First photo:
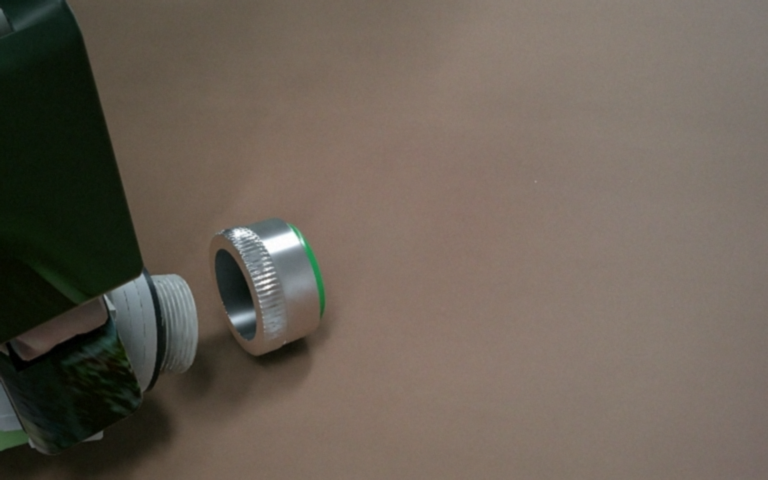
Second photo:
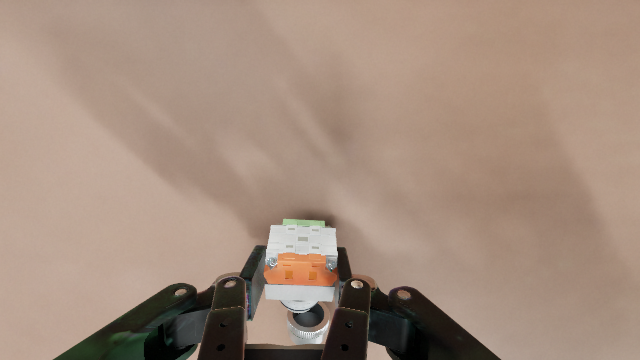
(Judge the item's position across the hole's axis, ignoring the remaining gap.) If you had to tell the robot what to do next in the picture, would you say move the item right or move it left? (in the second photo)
I'd say move it right.
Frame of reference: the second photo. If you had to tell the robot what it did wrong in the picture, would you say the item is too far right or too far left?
I'd say it's too far left.
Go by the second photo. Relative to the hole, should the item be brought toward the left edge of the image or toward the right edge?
It should be brought toward the right edge.
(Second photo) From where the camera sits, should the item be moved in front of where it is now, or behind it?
behind
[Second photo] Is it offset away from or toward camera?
Toward
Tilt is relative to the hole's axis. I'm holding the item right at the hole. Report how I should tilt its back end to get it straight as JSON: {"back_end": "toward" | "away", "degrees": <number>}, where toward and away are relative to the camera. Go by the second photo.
{"back_end": "away", "degrees": 15}
